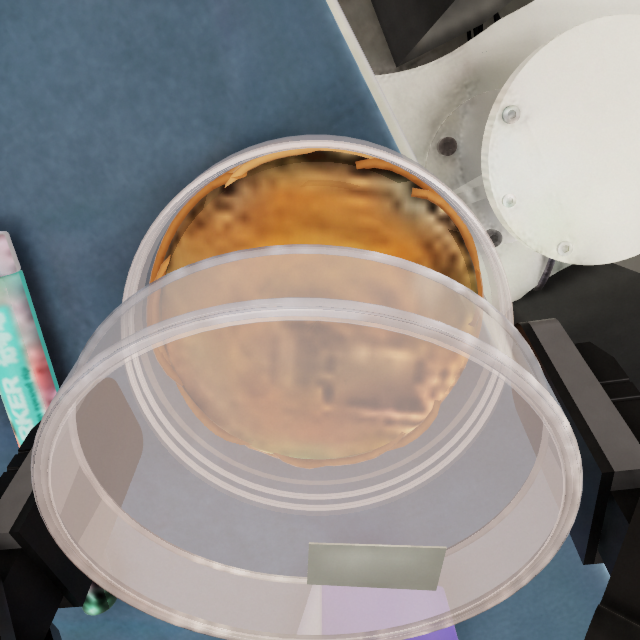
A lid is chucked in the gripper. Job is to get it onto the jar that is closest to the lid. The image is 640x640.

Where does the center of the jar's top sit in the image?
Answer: (317, 347)
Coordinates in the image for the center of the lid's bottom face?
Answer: (309, 453)
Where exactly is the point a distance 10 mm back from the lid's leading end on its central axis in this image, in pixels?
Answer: (307, 502)
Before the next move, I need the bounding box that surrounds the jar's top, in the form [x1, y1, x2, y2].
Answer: [119, 138, 516, 512]
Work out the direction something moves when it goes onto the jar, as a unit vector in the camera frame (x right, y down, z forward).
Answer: [0.00, -0.31, 0.95]
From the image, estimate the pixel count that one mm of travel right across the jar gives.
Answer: 4.9
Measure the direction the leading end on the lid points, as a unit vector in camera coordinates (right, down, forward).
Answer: [0.01, -0.57, 0.82]
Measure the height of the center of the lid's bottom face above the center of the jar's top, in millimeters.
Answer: 18.2 mm
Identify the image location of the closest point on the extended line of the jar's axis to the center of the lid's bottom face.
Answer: (316, 385)
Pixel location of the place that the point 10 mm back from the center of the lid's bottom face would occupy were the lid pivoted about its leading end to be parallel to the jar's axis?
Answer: (307, 488)
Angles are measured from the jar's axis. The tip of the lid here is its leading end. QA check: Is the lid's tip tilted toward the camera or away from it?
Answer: The tip is tilted 17° toward the camera.
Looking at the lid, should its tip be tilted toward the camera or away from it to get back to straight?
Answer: away
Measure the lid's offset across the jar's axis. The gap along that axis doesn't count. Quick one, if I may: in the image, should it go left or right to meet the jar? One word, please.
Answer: right
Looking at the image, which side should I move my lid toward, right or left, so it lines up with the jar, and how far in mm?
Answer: Right, 0.8 mm
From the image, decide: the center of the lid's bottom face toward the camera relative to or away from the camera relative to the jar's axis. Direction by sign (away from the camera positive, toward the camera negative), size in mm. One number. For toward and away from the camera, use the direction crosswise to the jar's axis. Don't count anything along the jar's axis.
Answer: 13.3
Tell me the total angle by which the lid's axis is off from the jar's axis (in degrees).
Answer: 17 degrees
